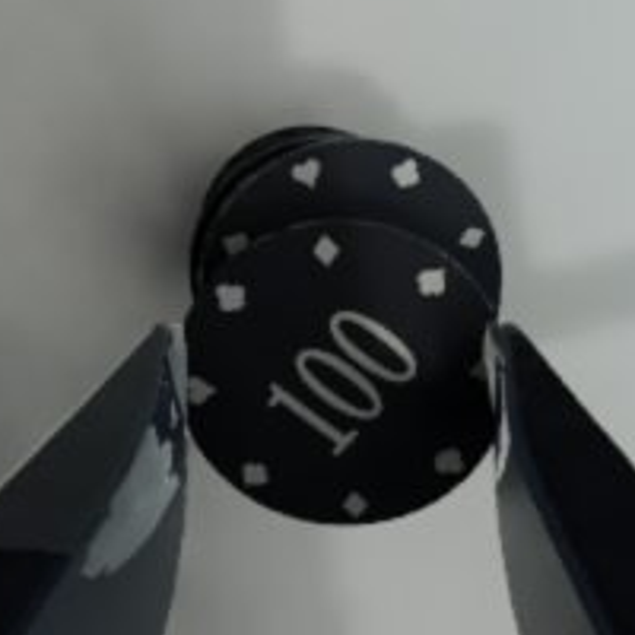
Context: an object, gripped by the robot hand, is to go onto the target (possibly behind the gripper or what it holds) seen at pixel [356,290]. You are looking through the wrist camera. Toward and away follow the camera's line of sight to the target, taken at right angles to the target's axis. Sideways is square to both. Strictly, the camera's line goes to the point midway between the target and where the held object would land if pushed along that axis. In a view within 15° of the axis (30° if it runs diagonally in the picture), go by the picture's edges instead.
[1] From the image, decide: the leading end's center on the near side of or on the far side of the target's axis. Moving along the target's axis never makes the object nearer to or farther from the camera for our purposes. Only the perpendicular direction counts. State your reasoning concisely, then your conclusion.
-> Leading end at (342, 375), target at (356, 290)
Gap along the axis ≈ 8.4 mm
Pushed straight on, it lands at (329, 352)
Its miss has a component of 39.6 px to the far side
Scale that way ≈ 7.34 px/mm
Offset = 39.6 / 7.34 = 5.4 mm
So: Far side
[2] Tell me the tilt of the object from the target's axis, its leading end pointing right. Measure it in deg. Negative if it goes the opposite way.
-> 11
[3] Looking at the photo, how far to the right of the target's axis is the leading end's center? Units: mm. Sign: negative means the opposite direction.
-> -7.1
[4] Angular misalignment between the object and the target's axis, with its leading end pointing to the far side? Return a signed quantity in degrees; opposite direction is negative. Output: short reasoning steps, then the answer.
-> Leading end at (342, 375)
10 mm back along its center line: (337, 405)
If it were straight, that would be at (359, 406)
The difference has a component of 11.6 px to the near side
At about 8.24 px/mm, that's 11.6 / 8.24 = 1.4 mm
Its rear end leans asin(1.4 / 10) = 8° that way, so its leading end points to the far side
So: 8
